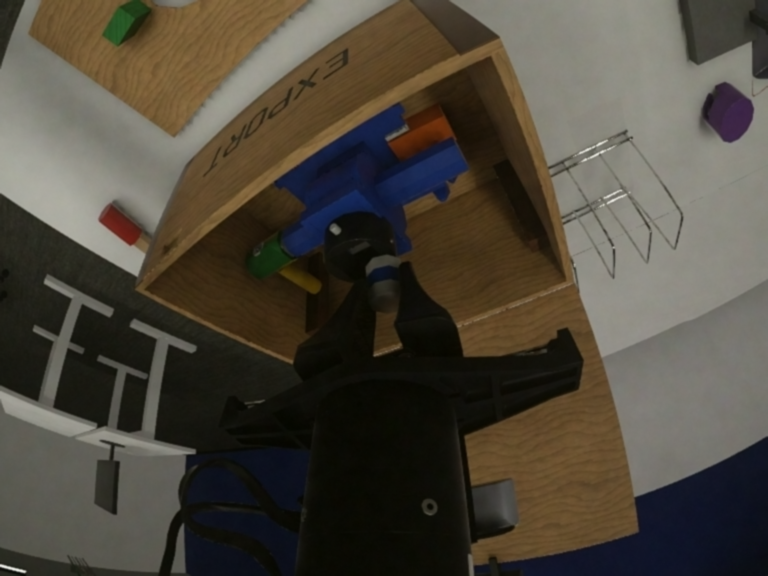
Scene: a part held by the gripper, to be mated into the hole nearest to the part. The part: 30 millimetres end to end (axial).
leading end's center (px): [384, 264]
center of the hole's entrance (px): [360, 263]
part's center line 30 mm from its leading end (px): [389, 305]
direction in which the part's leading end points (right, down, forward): [-0.09, -0.82, 0.56]
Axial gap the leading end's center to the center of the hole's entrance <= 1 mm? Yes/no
yes
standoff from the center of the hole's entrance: 0.7 mm
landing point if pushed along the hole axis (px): [384, 263]
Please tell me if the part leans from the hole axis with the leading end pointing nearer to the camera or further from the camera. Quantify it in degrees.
0°
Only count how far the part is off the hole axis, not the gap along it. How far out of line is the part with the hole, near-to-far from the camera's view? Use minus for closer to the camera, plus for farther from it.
+2.4 mm
